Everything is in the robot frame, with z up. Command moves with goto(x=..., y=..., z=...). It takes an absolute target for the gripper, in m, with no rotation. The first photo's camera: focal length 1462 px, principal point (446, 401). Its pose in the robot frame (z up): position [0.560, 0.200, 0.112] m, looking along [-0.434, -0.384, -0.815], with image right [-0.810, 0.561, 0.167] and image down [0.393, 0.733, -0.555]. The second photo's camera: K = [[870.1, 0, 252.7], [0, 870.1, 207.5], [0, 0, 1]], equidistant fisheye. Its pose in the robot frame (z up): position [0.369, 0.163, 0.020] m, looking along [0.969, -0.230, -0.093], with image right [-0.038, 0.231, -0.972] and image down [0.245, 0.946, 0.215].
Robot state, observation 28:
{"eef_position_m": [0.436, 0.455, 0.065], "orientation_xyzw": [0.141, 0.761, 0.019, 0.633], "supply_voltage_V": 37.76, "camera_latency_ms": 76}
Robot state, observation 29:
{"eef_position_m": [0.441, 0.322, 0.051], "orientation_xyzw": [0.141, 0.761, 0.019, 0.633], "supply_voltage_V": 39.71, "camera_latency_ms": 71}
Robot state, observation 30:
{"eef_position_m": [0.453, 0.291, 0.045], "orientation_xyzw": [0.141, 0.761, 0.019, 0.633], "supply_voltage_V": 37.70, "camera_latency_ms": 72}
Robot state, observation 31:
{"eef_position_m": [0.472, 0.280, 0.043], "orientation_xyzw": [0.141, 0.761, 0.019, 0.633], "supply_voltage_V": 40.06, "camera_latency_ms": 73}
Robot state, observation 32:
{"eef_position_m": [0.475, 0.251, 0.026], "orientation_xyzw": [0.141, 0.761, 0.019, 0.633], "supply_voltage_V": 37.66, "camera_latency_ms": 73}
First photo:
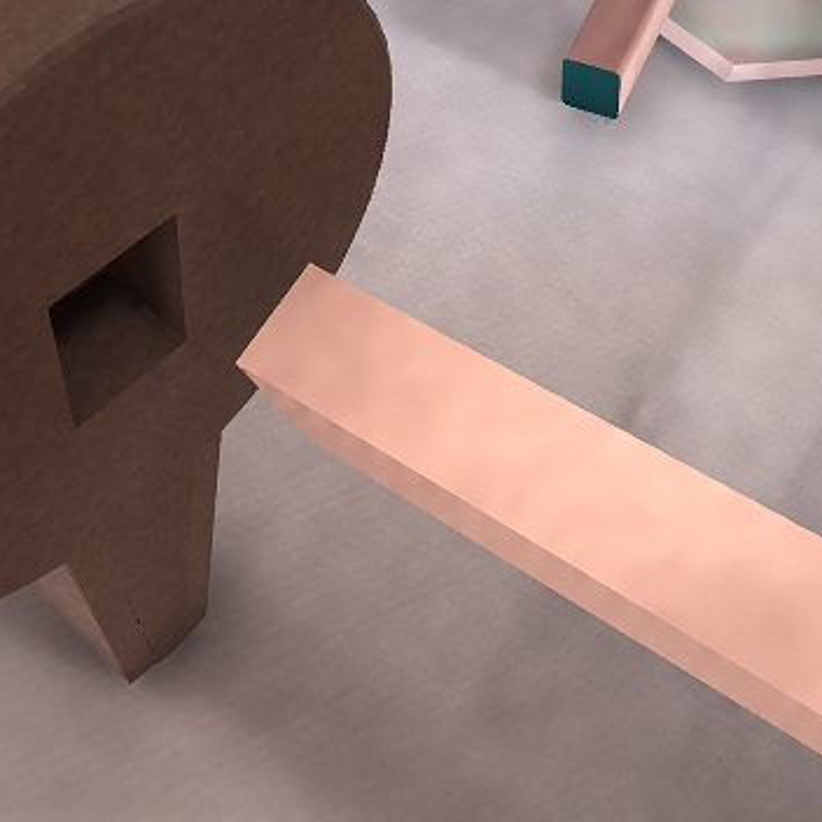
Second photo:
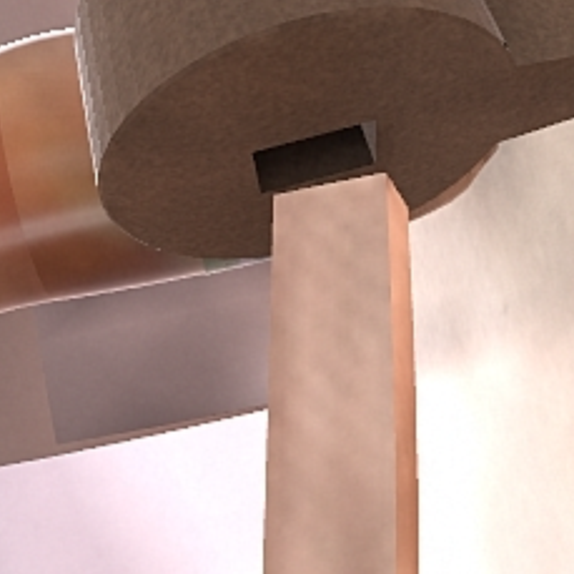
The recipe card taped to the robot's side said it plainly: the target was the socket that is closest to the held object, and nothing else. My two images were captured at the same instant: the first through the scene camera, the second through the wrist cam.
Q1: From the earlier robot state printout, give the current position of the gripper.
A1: [0.475, 0.251, 0.026]
